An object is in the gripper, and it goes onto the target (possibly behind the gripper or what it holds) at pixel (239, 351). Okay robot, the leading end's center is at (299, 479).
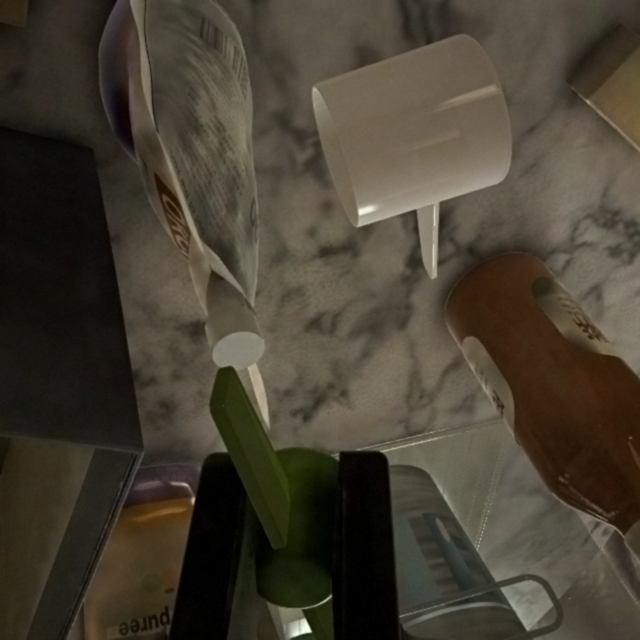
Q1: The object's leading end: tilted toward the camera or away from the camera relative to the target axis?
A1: away

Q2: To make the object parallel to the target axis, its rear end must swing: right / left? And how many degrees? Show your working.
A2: Leading end at (299, 479)
20 mm back along its center line: (292, 581)
If it were straight, that would be at (335, 590)
The difference has a component of 38.7 px left
At about 7.02 px/mm, that's 38.7 / 7.02 = 5.5 mm
Its rear end leans asin(5.5 / 20) = 16° that way, so its leading end points right
Answer: right, 16°

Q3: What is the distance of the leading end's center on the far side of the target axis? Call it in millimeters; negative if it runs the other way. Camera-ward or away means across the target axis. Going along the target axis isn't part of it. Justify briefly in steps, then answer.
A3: Leading end at (299, 479), target at (239, 351)
Gap along the axis ≈ 26.9 mm
Pushed straight on, it lands at (262, 364)
Its miss has a component of 19.3 px away from the camera
Scale that way ≈ 3.69 px/mm
Offset = 19.3 / 3.69 = 5.2 mm
Answer: 5.2
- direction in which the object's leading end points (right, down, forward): [0.03, -0.55, 0.84]
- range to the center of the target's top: 13.9 cm
